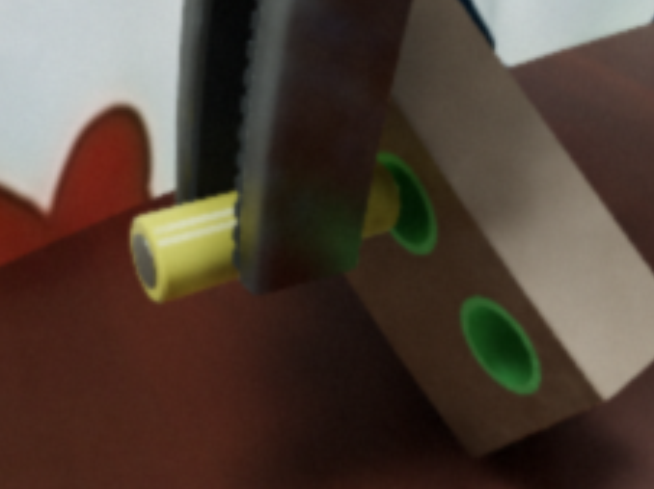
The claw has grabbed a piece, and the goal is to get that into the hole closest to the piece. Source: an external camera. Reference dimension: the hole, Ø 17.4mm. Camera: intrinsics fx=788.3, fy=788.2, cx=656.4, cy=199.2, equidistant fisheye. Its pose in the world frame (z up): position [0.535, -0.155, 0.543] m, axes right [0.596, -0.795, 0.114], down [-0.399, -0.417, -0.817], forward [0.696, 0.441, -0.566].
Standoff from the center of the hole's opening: 2 mm
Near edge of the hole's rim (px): (421,194)
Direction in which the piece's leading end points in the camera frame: [0.55, -0.22, 0.81]
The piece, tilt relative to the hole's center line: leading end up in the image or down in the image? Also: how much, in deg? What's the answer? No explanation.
Down, 9 degrees
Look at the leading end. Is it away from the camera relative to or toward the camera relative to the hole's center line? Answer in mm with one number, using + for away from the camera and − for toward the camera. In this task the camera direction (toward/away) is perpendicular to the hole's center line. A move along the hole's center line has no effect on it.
+1
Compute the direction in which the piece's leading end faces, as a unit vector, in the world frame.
[0.98, 0.01, -0.22]
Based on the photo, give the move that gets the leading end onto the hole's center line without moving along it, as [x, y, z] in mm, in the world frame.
[0.0, -2.8, -2.0]
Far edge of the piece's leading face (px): (367,201)
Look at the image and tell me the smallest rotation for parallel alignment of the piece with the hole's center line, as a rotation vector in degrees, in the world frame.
[0, -13, -1]
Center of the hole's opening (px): (401,204)
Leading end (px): (384,193)
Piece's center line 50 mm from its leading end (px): (144,261)
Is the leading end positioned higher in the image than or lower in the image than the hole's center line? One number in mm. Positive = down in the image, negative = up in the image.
-3
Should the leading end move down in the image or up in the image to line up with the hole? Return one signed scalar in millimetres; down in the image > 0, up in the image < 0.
+3
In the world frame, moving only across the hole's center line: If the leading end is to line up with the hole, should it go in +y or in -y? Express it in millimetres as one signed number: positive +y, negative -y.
-3
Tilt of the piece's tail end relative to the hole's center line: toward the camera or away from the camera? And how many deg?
Toward, 9 degrees
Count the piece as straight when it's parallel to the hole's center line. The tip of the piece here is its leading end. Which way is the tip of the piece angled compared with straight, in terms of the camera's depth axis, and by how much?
Away from the camera, 9°
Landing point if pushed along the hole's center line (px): (391,189)
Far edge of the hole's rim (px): (383,213)
